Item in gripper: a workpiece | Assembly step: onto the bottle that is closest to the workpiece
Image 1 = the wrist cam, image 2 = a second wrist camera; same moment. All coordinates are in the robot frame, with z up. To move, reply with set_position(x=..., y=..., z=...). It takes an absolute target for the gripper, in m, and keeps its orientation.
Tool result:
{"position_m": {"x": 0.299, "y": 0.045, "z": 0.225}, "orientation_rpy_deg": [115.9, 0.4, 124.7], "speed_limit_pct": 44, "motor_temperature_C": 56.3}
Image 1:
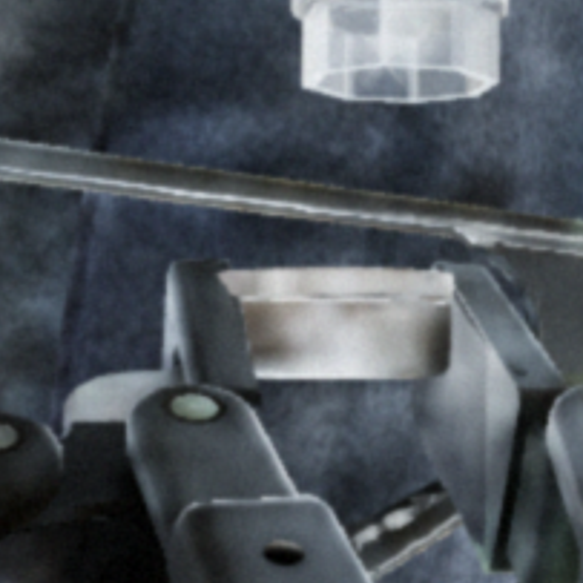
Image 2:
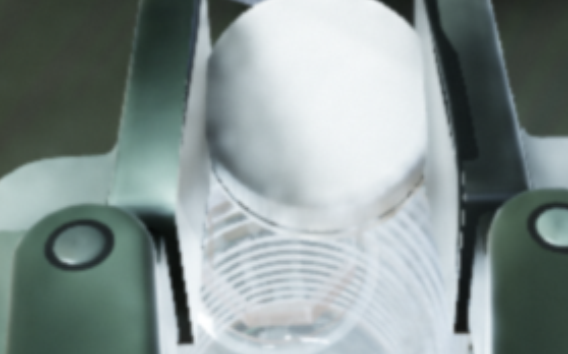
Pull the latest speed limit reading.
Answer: 44%
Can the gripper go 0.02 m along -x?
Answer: set_position(x=0.279, y=0.045, z=0.225)
